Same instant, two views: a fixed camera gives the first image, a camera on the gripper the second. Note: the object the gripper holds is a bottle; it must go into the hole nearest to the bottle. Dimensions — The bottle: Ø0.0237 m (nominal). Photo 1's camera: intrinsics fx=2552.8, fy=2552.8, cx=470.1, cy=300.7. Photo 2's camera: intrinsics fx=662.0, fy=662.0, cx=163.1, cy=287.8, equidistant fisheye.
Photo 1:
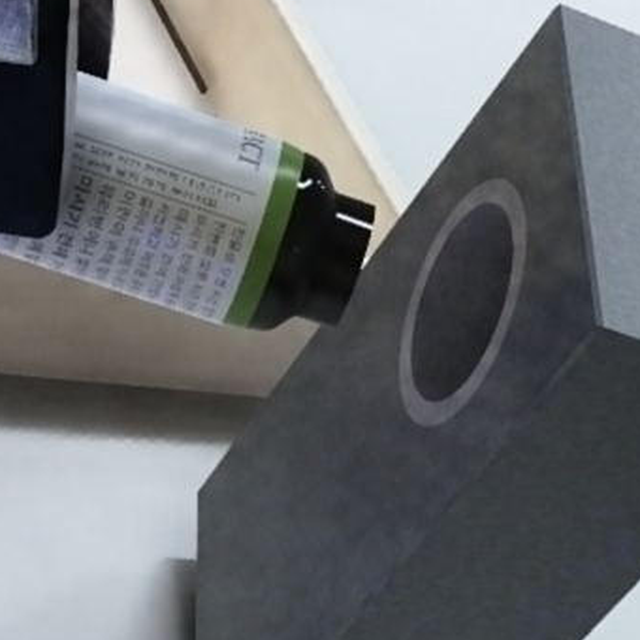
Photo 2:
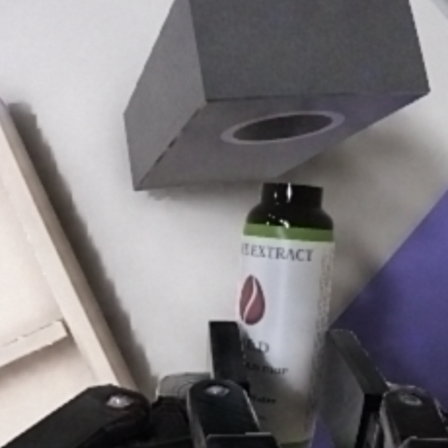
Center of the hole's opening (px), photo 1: [460, 301]
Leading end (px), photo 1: [353, 266]
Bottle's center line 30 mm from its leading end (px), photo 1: [119, 188]
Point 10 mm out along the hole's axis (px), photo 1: [390, 278]
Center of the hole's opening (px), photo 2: [282, 128]
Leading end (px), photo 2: [292, 185]
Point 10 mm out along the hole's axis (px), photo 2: [289, 166]
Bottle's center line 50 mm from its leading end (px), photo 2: [275, 377]
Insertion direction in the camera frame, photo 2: [-0.14, -0.99, 0.01]
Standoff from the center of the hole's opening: 15.0 mm
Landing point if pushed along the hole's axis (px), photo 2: [282, 128]
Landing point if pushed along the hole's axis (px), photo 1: [460, 302]
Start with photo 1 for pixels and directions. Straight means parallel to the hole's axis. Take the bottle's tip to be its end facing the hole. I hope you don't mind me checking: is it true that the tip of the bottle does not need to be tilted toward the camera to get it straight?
Yes
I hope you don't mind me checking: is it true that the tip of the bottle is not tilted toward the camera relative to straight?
No
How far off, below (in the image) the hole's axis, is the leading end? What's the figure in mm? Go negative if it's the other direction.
0.1
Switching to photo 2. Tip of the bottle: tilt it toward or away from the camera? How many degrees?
Away, 4.6°
